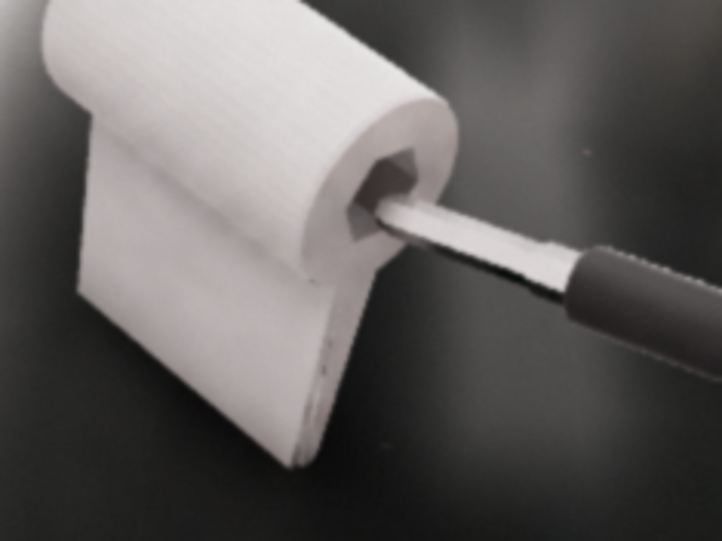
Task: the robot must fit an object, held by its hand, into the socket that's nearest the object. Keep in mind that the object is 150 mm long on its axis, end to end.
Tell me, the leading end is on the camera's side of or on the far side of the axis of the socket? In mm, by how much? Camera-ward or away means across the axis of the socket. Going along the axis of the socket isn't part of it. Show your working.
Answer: Leading end at [383, 209], socket at [383, 195]
Gap along the axis ≈ 2.3 mm
Pushed straight in, it lands at [365, 196]
Its miss has a component of 13.6 px towards the camera
Scale that way ≈ 5.32 px/mm
Offset = 13.6 / 5.32 = 2.6 mm
Answer: camera's side, 2.6 mm
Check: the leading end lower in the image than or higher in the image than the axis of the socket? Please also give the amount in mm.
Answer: lower, 1.1 mm
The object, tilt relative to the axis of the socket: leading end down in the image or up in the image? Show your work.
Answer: Leading end at [383, 209]
30 mm back along its center line: [682, 322]
If it were straight, that would be at [646, 402]
The difference has a component of 85.0 px up in the image
At about 12.19 px/mm, that's 85.0 / 12.19 = 7.0 mm
Its tail end leans asin(7.0 / 30) = 13° that way, so its leading end points down in the image
Answer: down
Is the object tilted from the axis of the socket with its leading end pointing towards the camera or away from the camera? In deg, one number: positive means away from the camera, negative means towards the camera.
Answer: +4
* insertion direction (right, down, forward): [-0.77, -0.55, 0.31]
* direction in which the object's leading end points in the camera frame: [-0.87, -0.33, 0.36]
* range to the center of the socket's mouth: 12.8 cm
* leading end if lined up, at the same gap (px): [401, 208]
